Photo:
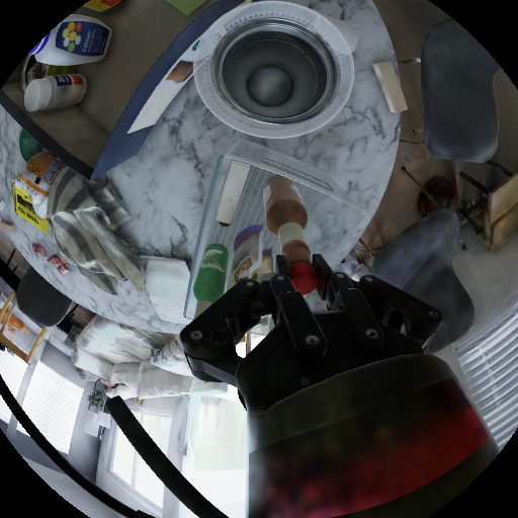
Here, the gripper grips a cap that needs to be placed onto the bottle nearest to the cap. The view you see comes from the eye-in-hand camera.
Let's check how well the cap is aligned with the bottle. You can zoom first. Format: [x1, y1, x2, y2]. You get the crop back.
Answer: [250, 200, 360, 310]
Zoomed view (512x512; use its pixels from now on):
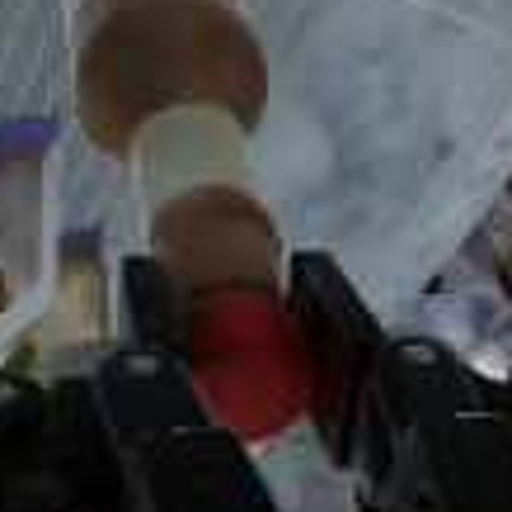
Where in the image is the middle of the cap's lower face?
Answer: [229, 346]
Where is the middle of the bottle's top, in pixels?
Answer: [227, 326]
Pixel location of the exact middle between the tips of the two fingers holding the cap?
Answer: [220, 304]
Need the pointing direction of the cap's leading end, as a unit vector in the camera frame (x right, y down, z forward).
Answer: [0.00, -0.65, 0.76]
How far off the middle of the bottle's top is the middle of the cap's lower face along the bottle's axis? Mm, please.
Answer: 6.7 mm
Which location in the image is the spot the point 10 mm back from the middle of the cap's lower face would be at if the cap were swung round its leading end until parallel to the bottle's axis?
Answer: [237, 389]
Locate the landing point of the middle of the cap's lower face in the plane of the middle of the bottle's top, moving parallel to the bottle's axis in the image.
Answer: [224, 319]
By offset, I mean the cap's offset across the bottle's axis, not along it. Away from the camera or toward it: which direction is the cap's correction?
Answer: Away from the camera.
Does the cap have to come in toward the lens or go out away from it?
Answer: out
